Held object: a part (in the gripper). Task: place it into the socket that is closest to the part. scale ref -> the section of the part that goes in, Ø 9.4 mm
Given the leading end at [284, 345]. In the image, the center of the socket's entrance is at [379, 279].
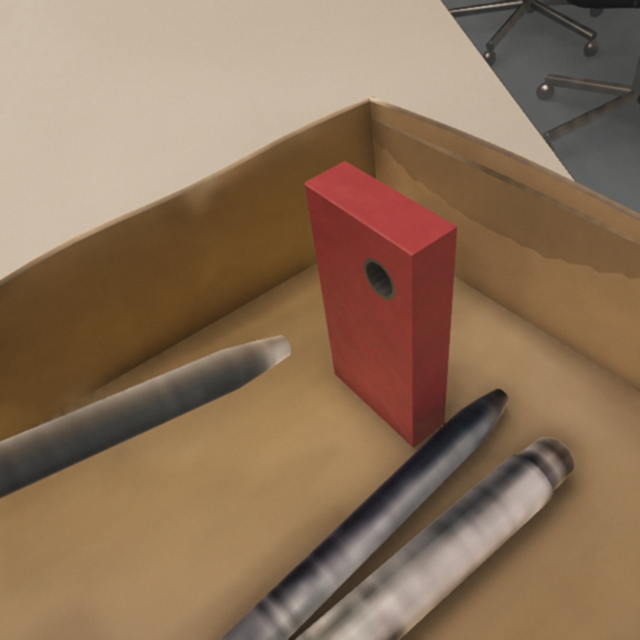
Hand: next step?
Tilt the part's rear end 8° down in the image and 10° farther from the camera, pivoting on its leading end. Move the part 1.2 mm up in the image and 1.9 mm closer to the camera. Then push it straight in.

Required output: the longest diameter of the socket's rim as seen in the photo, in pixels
39 px

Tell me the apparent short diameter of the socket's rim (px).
18 px

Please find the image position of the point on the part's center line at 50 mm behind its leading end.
[100, 425]

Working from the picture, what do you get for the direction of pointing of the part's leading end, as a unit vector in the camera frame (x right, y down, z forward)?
[0.80, -0.34, 0.50]

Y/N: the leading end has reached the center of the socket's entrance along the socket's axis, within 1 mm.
No

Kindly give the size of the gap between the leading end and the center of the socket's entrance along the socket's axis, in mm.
33.3 mm

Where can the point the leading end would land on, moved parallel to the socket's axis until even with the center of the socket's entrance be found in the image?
[378, 284]

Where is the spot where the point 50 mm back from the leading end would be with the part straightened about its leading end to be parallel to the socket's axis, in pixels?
[114, 455]
